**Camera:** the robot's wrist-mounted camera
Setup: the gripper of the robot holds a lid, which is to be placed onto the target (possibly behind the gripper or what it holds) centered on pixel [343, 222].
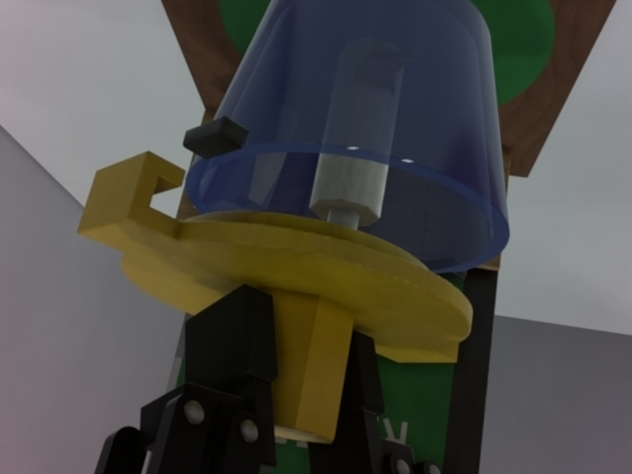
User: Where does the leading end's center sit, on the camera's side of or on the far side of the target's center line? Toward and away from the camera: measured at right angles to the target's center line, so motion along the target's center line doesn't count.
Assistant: Camera's side
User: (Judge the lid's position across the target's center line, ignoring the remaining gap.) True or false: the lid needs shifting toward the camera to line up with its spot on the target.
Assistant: False
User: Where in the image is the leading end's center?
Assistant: (305, 250)
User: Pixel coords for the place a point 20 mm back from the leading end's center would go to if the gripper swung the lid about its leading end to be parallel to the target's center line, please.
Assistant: (286, 345)
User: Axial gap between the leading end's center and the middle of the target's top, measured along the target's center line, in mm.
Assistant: 8.0 mm
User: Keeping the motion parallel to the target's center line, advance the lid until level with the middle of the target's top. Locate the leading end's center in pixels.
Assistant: (312, 214)
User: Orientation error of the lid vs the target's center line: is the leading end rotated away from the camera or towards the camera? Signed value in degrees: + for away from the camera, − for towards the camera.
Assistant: 0
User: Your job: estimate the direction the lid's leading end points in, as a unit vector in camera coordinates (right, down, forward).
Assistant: [0.18, -0.92, 0.34]
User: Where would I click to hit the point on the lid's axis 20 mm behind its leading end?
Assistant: (286, 345)
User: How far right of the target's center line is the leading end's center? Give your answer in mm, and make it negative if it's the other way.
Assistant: -6.7
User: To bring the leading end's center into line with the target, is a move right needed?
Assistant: Yes
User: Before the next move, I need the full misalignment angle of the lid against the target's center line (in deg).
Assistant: 0
